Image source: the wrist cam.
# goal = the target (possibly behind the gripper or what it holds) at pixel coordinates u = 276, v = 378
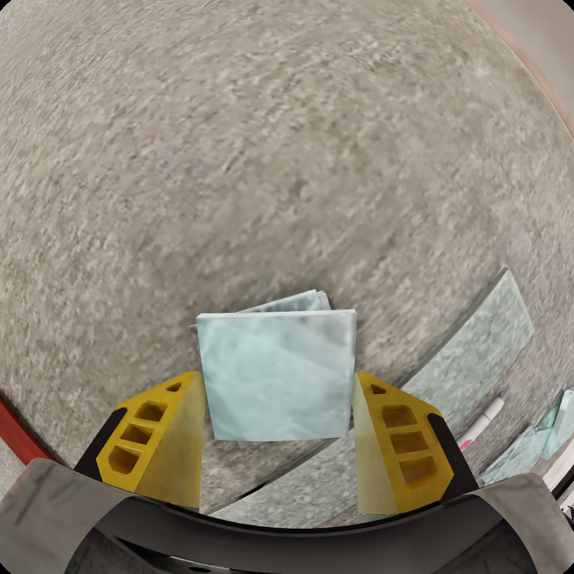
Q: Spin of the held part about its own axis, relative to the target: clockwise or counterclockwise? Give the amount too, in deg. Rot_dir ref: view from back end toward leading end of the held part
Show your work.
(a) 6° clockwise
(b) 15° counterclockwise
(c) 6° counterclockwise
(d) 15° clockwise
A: Across its leading end, its midline runs from (208, 379) to (351, 380)
Matched to the target, that would run from (212, 394) to (349, 363)
So it's rolled about 15° clockwise
Answer: d

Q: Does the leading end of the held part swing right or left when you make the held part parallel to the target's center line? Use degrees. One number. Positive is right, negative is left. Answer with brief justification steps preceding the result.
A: Leading end at (277, 381)
10 mm back along its center line: (275, 393)
If it were straight, that would be at (278, 392)
The difference has a component of 2.7 px left
At about 2.42 px/mm, that's 2.7 / 2.42 = 1.1 mm
Its back end leans asin(1.1 / 10) = 6° that way, so its leading end points right
Answer: -6

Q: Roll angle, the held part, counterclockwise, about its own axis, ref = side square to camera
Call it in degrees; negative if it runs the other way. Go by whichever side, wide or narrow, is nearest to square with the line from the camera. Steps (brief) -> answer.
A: Across its leading end, its midline runs from (208, 379) to (351, 380)
Square to the camera, that would run from (207, 368) to (348, 391)
So it's rolled about 11° counterclockwise
Answer: 11

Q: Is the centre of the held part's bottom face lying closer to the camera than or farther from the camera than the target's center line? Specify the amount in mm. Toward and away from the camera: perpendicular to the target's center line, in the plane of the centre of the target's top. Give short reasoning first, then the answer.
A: Leading end at (277, 381), target at (276, 378)
Gap along the axis ≈ 11.7 mm
Pushed straight on, it lands at (277, 371)
Its miss has a component of 6.8 px closer to the camera
Scale that way ≈ 1.84 px/mm
Offset = 6.8 / 1.84 = 3.7 mm
Answer: 3.7 mm closer

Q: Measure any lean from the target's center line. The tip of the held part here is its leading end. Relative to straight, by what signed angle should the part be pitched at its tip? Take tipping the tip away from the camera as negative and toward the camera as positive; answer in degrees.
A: -6°

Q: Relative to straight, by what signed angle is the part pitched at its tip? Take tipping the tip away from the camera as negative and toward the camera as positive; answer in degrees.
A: +6°

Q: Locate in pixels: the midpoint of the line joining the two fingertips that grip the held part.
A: (276, 379)

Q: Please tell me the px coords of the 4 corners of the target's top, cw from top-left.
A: (188, 326), (320, 286), (355, 417), (240, 449)

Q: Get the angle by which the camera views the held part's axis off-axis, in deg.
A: 31
